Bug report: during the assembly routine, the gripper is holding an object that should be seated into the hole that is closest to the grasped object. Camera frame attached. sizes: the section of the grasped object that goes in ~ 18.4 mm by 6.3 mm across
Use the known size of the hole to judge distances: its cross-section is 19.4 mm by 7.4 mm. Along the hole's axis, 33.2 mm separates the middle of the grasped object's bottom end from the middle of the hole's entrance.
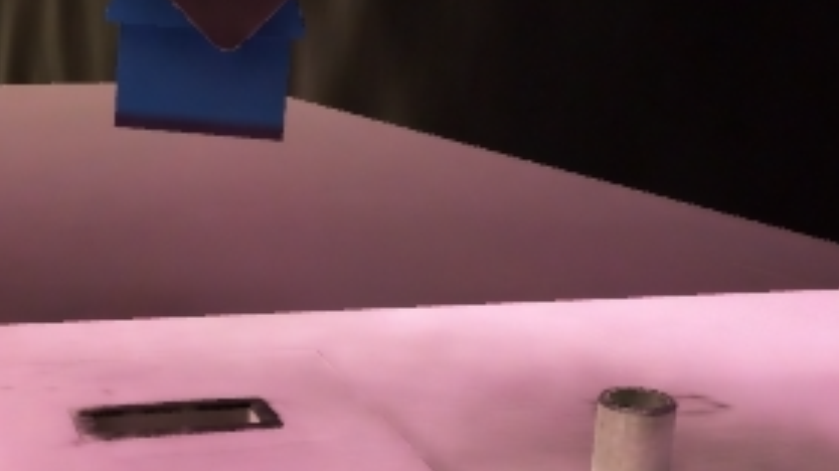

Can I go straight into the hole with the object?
Not yet. Swing the object's back end 3° left, pivoting on its lower end. Turn it 13° counterclockwise, as seen from its back end. Shift the object 2.3 mm left and 1.4 mm towards the camera. Then push it straight in.
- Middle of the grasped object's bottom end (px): [199, 130]
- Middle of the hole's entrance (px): [177, 417]
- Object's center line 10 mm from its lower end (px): [205, 39]
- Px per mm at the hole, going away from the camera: 2.8
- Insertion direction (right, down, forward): [-0.03, 0.96, 0.29]
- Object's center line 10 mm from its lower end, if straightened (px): [200, 38]
